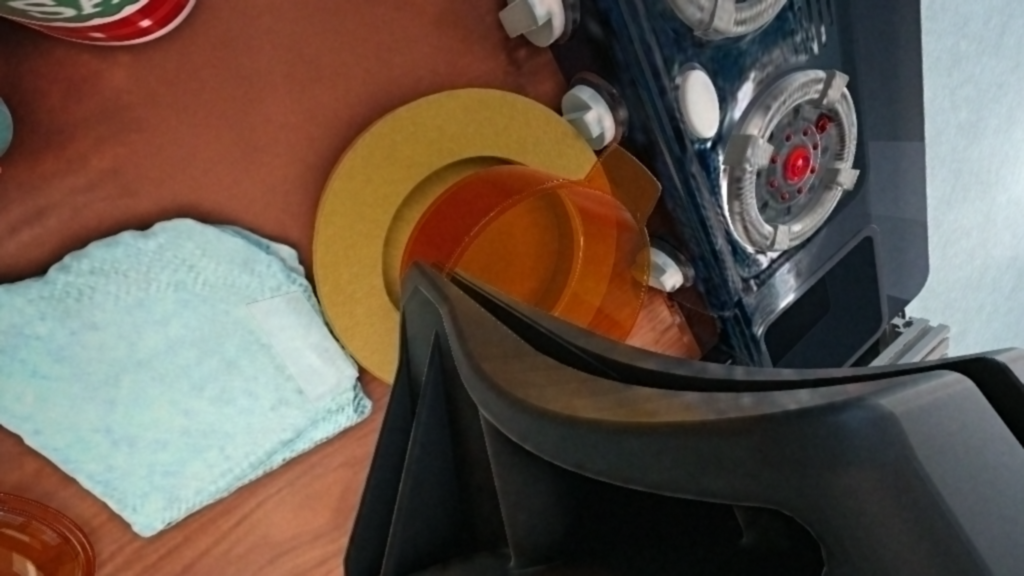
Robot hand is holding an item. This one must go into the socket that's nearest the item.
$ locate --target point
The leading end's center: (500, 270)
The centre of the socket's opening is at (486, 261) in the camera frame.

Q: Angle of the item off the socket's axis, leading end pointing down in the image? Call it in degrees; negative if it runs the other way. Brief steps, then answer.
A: Leading end at (500, 270)
30 mm back along its center line: (541, 302)
If it were straight, that would be at (533, 294)
The difference has a component of 9.9 px down in the image
At about 2.7 px/mm, that's 9.9 / 2.7 = 3.7 mm
Its back end leans asin(3.7 / 30) = 7° that way, so its leading end points up in the image
Answer: -7
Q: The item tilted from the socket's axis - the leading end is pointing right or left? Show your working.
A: Leading end at (500, 270)
30 mm back along its center line: (541, 302)
If it were straight, that would be at (533, 294)
The difference has a component of 9.0 px right
At about 2.63 px/mm, that's 9.0 / 2.63 = 3.4 mm
Its back end leans asin(3.4 / 30) = 7° that way, so its leading end points left
Answer: Left
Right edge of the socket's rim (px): (574, 251)
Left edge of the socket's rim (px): (382, 274)
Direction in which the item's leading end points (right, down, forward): [-0.50, -0.41, 0.77]
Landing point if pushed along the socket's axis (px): (487, 260)
